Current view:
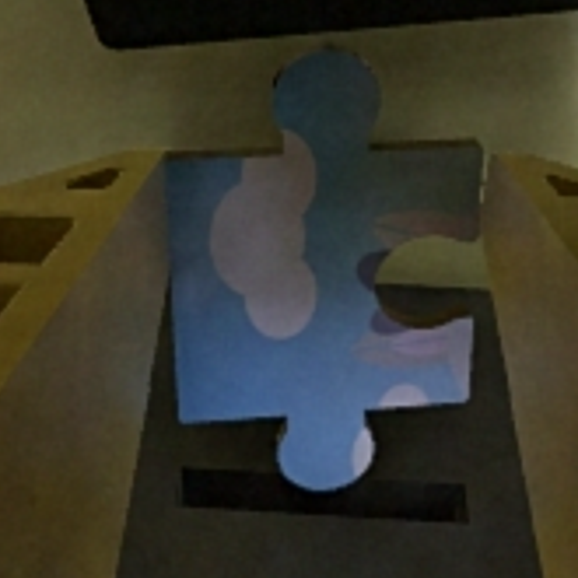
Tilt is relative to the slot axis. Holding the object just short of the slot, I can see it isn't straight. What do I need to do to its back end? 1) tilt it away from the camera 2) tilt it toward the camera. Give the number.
2

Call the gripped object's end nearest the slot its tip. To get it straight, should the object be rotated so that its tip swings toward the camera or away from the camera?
Away from the camera

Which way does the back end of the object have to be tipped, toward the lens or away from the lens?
Toward the lens

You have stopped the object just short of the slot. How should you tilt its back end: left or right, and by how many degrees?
Right, 4°

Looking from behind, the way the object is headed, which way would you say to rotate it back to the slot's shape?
Clockwise.

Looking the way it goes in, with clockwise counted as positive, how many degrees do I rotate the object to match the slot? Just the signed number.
+6

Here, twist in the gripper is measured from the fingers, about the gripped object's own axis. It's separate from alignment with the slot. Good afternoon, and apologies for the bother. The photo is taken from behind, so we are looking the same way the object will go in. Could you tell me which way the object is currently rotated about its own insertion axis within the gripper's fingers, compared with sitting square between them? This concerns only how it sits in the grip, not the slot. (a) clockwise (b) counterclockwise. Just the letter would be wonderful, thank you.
b
